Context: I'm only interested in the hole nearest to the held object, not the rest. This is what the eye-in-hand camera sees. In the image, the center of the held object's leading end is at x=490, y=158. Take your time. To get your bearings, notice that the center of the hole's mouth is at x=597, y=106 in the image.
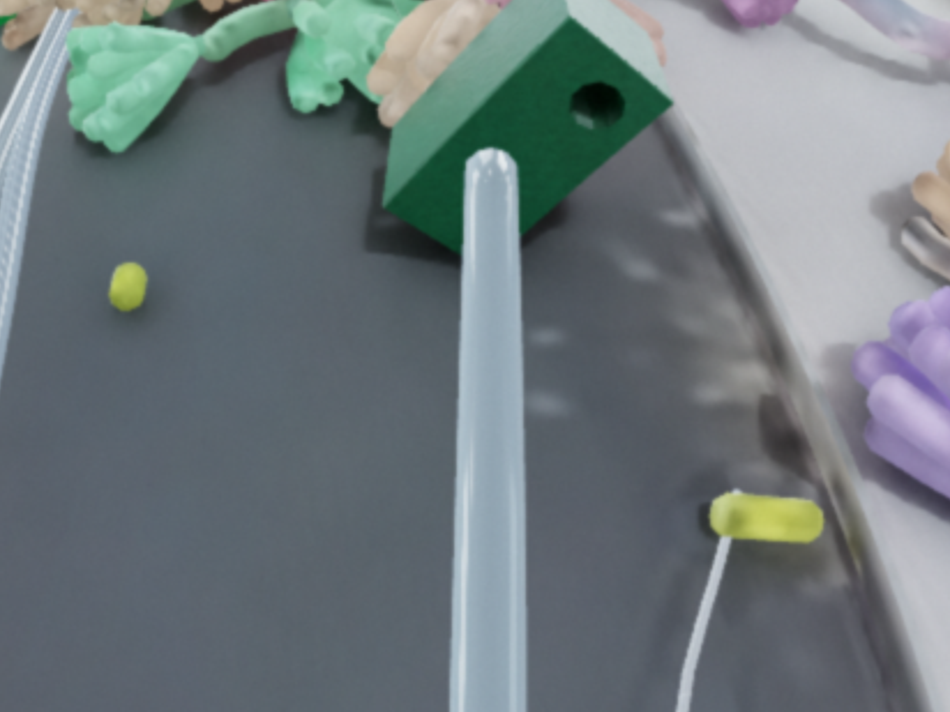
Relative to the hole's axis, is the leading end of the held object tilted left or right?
Right

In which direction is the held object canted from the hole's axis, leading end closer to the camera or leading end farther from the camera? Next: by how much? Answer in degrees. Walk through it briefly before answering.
If it were straight, the held object would be seen about 32° from end-on
It's seen about 38° from end-on
Its back end leans 38 - 32 = 6° farther from the camera, so its leading end points closer to the camera
So: 6° closer
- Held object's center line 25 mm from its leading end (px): x=491, y=292
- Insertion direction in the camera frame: [0.02, -0.84, 0.54]
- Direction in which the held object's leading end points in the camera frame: [0.03, -0.89, 0.45]
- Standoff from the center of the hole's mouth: 13.1 mm
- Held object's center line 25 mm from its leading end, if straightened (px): x=494, y=276
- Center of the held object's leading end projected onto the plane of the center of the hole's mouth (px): x=489, y=111
